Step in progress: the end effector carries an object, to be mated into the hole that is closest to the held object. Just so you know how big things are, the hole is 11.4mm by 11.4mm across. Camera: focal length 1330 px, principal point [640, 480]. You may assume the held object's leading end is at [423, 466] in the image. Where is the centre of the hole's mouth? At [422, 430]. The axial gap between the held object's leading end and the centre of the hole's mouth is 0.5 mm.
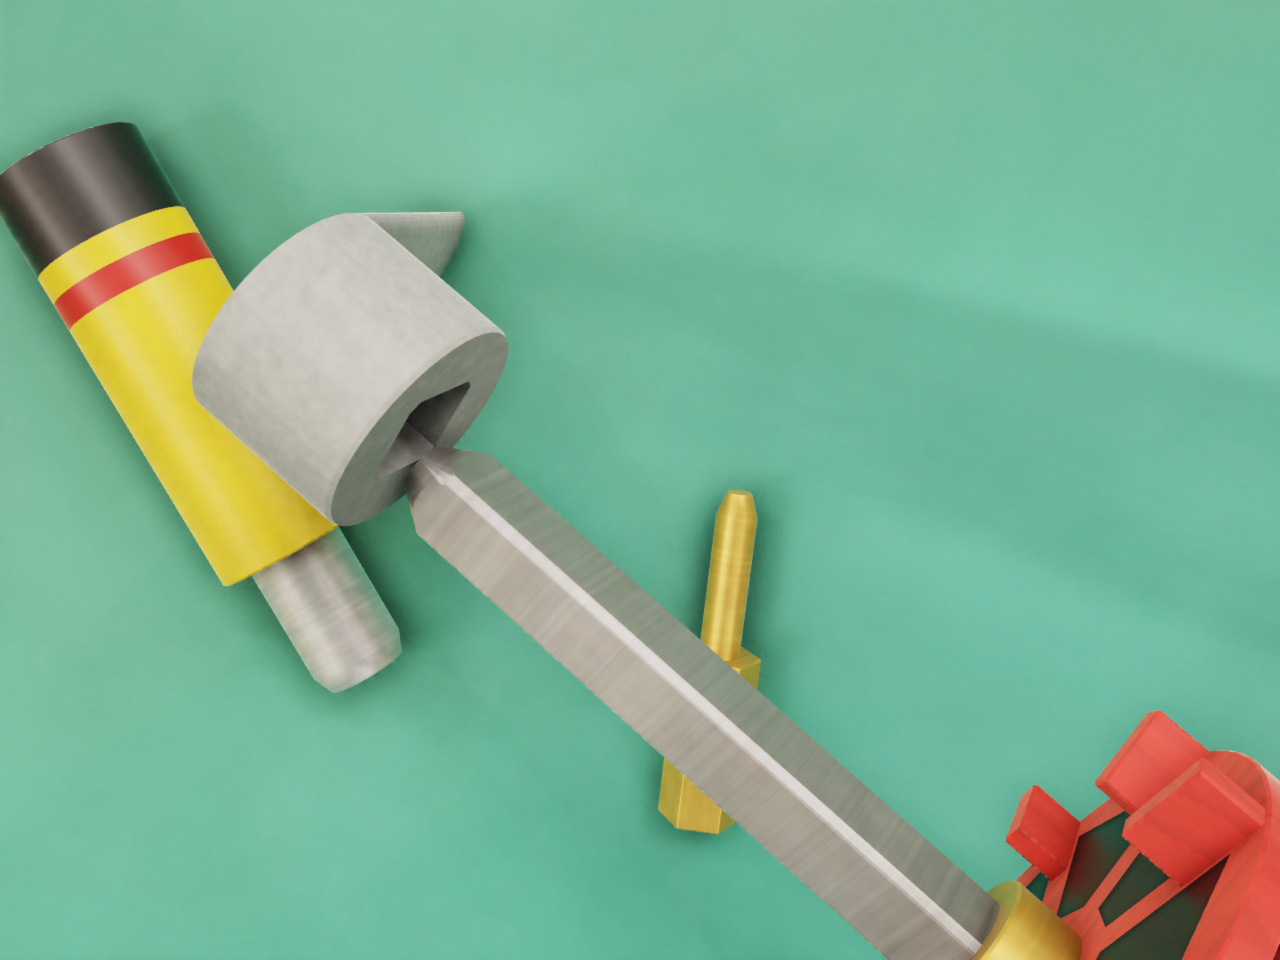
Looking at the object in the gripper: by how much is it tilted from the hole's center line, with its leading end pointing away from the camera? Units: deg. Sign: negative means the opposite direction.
0

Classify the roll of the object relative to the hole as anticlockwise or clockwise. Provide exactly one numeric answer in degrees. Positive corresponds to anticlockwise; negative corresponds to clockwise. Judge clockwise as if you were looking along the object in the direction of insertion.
+1

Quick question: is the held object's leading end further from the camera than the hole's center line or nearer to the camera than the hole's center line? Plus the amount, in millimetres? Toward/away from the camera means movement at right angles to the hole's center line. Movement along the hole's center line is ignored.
further, 7.7 mm

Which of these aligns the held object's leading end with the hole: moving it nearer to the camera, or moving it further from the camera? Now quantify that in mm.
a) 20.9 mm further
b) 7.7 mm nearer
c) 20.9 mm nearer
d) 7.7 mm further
b

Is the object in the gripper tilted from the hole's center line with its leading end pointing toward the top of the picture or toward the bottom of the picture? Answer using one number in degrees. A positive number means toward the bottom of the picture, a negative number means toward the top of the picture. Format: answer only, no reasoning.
0
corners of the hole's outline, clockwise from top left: [414, 404], [475, 378], [429, 454], [369, 484]
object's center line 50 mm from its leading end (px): [763, 770]
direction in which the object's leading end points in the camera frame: [-0.75, -0.65, 0.15]
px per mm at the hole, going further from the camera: 2.8
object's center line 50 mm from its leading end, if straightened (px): [765, 768]
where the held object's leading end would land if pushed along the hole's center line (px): [420, 463]
